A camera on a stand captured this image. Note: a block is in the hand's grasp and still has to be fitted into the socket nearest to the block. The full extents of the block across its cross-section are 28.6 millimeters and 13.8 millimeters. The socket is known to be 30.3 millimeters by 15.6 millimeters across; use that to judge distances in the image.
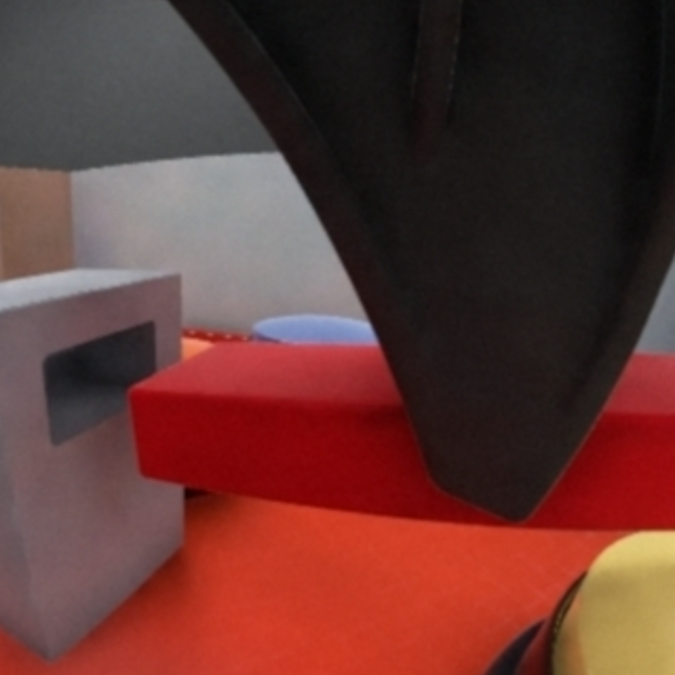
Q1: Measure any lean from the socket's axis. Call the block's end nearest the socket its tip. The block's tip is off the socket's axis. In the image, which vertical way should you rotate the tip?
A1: Up
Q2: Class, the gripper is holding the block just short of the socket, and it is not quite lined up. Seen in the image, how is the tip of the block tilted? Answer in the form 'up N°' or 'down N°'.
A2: down 6°
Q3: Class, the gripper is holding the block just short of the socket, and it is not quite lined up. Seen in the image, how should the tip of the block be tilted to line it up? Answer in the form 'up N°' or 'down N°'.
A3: up 6°
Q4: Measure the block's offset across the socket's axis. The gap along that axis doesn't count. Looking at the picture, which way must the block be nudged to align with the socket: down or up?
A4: Up
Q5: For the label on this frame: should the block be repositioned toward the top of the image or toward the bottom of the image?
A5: Top
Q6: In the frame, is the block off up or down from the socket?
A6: down
